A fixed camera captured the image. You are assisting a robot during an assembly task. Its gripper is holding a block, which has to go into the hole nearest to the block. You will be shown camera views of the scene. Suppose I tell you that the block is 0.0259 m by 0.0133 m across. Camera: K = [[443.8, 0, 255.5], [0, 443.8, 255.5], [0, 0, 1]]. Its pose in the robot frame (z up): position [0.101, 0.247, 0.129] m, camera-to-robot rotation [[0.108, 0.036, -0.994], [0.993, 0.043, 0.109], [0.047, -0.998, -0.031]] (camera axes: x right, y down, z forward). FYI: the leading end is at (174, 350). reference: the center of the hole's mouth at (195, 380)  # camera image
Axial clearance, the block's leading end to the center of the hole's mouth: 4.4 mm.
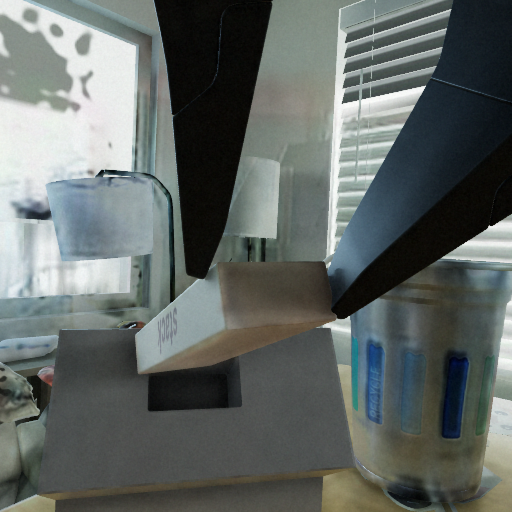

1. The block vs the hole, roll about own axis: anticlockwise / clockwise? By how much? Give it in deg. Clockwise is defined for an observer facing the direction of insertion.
Anticlockwise, 8°
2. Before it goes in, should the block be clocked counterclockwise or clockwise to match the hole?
clockwise
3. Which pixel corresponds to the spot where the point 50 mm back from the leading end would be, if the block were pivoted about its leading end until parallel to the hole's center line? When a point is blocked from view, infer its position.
(186, 285)
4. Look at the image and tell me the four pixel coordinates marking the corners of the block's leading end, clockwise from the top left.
(134, 334), (206, 328), (211, 365), (137, 374)
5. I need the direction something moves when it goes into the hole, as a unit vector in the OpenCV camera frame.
[-0.22, 0.50, 0.84]
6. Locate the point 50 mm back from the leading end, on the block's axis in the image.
(230, 319)
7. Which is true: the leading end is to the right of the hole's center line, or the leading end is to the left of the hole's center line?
Left
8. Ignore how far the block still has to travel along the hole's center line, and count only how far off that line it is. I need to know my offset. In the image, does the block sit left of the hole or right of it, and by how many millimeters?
Left of it, 9.9 mm
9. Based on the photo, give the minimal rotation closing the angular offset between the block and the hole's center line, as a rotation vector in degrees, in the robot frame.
[8, -9, -11]
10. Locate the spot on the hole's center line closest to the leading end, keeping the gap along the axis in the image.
(196, 377)
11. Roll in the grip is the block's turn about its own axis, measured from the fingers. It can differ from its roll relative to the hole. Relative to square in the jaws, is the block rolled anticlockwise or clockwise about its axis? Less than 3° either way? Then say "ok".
Anticlockwise
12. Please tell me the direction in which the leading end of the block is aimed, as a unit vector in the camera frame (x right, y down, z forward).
[-0.44, 0.33, 0.84]
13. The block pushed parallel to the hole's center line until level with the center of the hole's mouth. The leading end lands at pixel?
(173, 354)
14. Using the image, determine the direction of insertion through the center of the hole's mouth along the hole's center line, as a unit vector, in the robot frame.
[-0.84, -0.10, -0.54]
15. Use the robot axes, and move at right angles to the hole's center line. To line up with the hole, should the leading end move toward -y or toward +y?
+y
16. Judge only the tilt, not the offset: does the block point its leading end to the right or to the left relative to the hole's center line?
Left
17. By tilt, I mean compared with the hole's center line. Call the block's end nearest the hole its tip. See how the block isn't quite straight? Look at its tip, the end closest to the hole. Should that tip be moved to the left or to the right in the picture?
Right
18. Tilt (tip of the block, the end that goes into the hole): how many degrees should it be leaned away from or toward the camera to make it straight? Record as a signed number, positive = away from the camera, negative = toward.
-6°
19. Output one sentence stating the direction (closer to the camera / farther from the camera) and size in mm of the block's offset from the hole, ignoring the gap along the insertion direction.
The block is 7.1 mm farther from the camera.
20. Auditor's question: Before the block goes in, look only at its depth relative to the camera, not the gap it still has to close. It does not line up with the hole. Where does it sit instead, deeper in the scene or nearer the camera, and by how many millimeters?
Deeper in the scene, 7.1 mm
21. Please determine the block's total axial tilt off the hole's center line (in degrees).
16°
